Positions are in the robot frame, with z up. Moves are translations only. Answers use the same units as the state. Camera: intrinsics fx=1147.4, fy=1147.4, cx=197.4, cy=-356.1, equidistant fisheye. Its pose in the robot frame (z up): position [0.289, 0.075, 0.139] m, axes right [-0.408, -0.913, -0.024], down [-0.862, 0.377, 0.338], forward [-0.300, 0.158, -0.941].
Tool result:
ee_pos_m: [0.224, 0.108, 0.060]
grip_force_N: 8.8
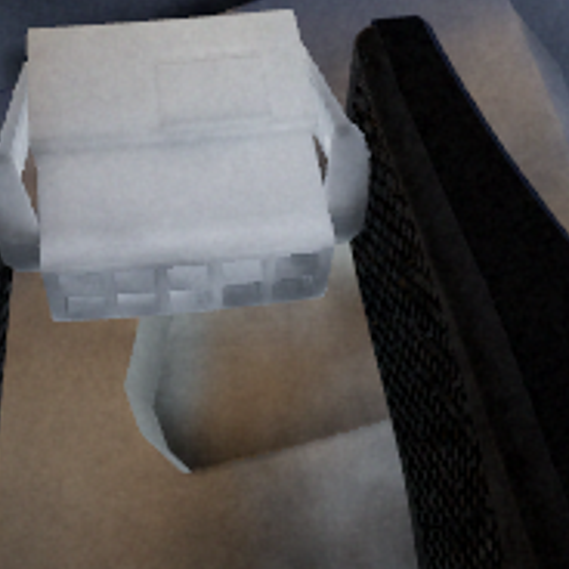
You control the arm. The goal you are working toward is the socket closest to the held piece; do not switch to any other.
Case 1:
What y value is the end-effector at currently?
0.108 m
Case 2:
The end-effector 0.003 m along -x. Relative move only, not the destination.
[-0.003, 0.000, 0.000]
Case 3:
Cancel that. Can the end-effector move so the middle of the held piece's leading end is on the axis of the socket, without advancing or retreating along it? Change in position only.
[0.000, 0.003, -0.002]
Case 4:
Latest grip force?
8.8 N
